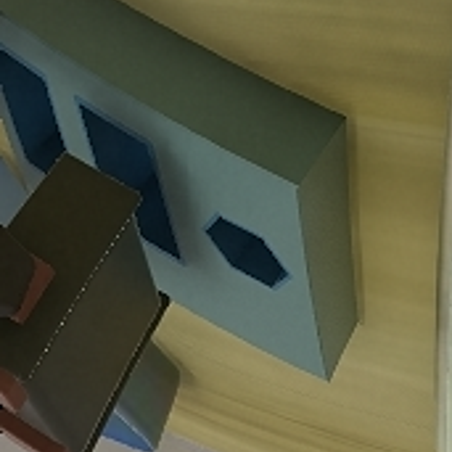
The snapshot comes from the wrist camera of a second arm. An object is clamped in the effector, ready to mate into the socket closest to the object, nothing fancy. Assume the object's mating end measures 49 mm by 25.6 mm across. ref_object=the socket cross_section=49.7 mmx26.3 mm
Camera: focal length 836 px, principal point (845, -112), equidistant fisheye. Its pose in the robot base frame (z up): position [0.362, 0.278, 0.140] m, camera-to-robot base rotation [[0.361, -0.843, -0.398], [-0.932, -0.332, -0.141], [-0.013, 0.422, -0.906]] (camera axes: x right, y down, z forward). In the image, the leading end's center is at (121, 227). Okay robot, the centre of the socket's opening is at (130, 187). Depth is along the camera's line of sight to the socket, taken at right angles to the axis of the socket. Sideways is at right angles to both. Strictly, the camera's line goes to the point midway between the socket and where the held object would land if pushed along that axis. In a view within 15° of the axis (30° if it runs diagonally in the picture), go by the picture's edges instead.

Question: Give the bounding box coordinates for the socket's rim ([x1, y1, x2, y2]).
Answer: [78, 102, 182, 261]

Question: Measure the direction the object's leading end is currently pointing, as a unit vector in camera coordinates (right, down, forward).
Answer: [-0.06, -0.43, 0.90]

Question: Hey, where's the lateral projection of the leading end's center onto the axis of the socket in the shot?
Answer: (106, 217)

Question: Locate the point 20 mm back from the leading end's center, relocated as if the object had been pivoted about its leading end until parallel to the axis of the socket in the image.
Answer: (81, 281)

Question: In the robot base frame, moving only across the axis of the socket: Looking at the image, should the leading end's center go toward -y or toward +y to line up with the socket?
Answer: +y

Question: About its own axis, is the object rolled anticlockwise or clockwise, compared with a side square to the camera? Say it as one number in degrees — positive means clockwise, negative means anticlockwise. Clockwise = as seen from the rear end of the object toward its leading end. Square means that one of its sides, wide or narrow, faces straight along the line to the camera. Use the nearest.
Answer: -29

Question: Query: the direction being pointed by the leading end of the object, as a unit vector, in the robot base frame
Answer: [-0.02, 0.07, -1.00]

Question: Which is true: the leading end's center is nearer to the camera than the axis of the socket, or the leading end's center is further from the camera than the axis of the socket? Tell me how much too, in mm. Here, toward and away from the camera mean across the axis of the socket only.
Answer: 2.3 mm nearer

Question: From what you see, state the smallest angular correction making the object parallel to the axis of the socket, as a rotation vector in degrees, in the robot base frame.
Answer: [-4, -1, 0]

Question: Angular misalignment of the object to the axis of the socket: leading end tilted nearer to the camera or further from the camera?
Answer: further
